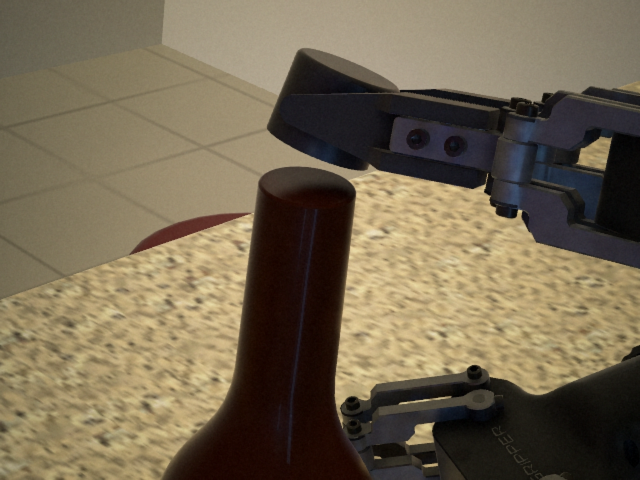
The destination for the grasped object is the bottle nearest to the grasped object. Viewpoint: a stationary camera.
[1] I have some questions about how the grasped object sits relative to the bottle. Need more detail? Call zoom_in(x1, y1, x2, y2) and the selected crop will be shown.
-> zoom_in(130, 30, 370, 270)
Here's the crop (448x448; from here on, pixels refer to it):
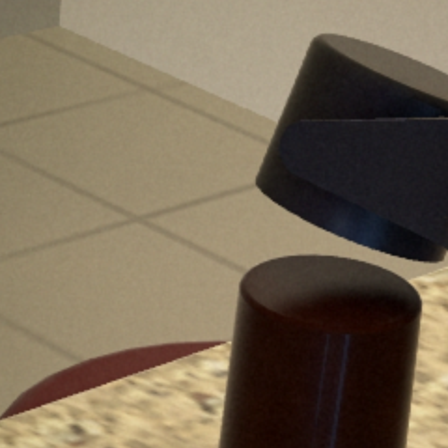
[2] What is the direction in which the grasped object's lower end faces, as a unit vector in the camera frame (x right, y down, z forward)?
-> [-0.38, 0.89, 0.25]
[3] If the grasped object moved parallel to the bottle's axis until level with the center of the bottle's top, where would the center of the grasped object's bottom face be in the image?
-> (342, 281)
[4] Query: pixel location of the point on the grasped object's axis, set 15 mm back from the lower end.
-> (388, 127)
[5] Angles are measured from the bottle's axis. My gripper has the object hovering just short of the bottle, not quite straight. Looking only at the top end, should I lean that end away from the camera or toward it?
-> Toward the camera.
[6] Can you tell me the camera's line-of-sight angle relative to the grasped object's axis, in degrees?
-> 78.6 deg
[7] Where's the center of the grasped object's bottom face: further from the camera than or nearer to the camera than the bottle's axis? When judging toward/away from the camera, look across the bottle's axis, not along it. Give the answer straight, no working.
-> further
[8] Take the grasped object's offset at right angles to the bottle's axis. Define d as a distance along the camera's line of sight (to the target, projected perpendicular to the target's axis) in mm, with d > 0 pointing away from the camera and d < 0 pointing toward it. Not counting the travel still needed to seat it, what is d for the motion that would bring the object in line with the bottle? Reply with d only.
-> -3.8
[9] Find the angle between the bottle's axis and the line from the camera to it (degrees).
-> 66.2 deg
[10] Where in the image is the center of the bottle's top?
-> (331, 289)
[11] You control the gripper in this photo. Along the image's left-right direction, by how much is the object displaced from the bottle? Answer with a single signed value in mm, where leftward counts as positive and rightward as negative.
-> -1.5 mm
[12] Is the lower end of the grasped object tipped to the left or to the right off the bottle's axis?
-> left
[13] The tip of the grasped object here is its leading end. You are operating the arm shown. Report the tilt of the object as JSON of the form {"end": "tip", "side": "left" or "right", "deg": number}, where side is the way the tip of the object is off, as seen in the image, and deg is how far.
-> {"end": "tip", "side": "left", "deg": 15.3}
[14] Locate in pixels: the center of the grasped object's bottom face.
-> (350, 218)
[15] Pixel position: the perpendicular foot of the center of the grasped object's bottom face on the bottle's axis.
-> (339, 226)
